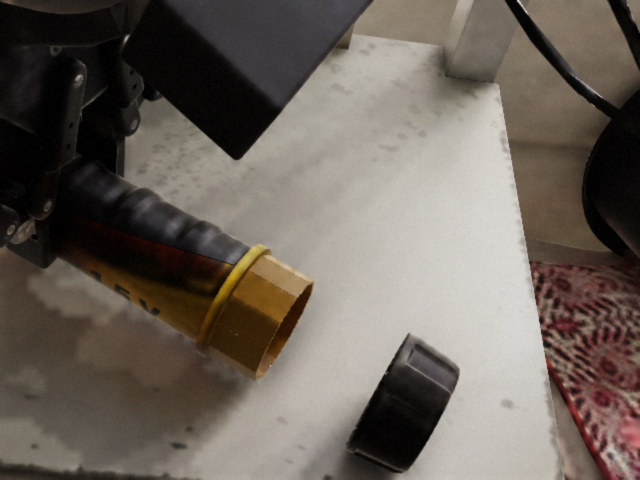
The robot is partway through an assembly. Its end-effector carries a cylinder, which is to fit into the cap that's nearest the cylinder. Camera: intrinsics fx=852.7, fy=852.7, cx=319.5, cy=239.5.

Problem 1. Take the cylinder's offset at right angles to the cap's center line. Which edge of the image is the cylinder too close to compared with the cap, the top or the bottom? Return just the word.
top

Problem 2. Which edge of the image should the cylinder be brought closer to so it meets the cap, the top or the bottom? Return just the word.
bottom

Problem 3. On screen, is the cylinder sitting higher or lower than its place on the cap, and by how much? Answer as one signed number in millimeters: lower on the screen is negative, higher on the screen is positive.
+2.0 mm
